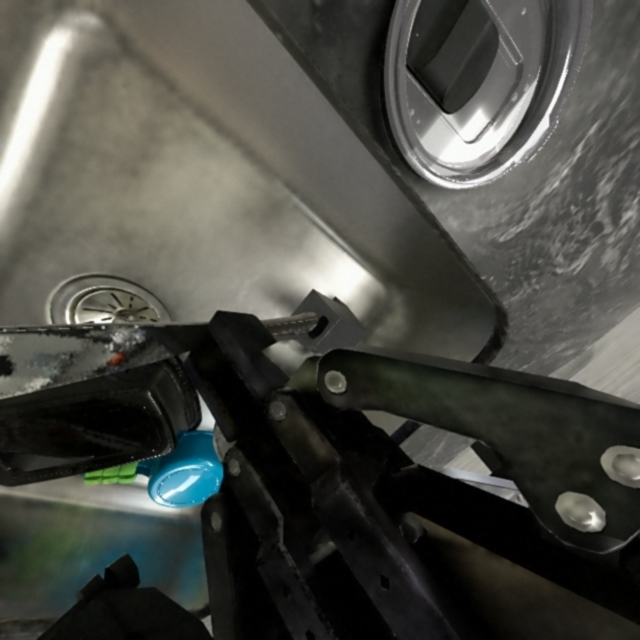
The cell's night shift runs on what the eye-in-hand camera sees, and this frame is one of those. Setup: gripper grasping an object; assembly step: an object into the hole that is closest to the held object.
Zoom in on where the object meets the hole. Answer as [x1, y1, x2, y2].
[240, 240, 370, 370]
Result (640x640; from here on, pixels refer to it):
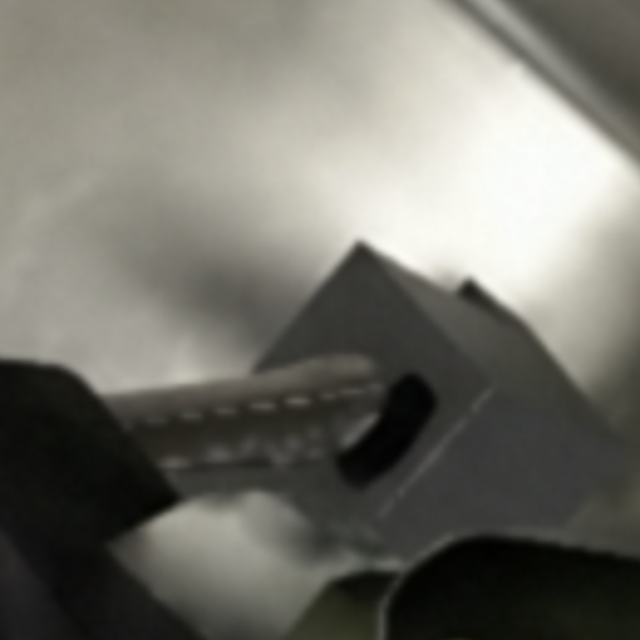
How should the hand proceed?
Swing the object's tail end 9° up in the image and 21° away from the camera, pivoting on its leading end. Move the object 2 mm down in the image and 2 mm away from the camera. Then guide it straight in.
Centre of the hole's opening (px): (385, 432)
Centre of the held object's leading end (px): (357, 408)
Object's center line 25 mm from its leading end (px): (302, 414)
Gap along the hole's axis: 12 mm
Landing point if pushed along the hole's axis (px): (396, 423)
